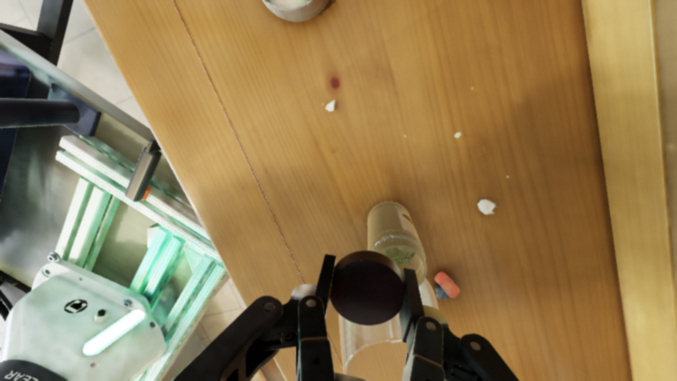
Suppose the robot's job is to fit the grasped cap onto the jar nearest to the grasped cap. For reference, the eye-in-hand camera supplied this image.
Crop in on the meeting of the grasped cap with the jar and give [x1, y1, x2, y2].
[260, 170, 450, 360]
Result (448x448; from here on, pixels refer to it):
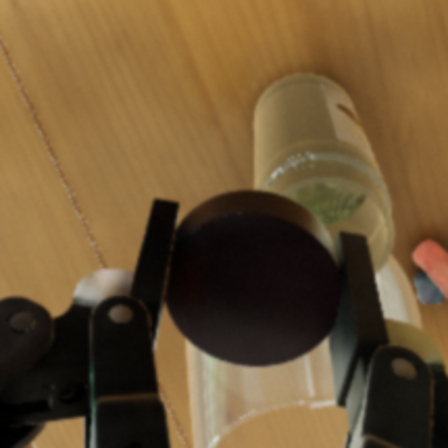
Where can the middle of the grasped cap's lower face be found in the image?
(251, 264)
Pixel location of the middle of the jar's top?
(326, 236)
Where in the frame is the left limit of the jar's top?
(259, 239)
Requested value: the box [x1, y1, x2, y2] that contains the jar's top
[260, 177, 393, 291]
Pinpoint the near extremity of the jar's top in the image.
(321, 176)
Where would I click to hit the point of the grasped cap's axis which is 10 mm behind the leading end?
(251, 289)
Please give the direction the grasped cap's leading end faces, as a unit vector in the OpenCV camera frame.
[0.10, -0.27, 0.96]
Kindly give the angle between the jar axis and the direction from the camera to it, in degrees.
34°
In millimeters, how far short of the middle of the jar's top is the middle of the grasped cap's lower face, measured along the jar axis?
19 mm
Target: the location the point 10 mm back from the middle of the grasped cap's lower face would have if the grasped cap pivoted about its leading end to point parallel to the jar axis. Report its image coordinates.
(251, 289)
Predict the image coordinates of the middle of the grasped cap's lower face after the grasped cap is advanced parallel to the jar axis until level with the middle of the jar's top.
(251, 224)
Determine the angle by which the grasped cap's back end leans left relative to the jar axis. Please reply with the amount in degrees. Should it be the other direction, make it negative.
0
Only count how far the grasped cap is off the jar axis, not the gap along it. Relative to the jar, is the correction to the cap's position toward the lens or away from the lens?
Away from the lens
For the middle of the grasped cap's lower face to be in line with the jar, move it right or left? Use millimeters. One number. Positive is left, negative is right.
-21
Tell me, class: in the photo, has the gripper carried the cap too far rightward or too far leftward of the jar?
It has carried it too far leftward.
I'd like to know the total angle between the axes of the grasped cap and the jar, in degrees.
1°
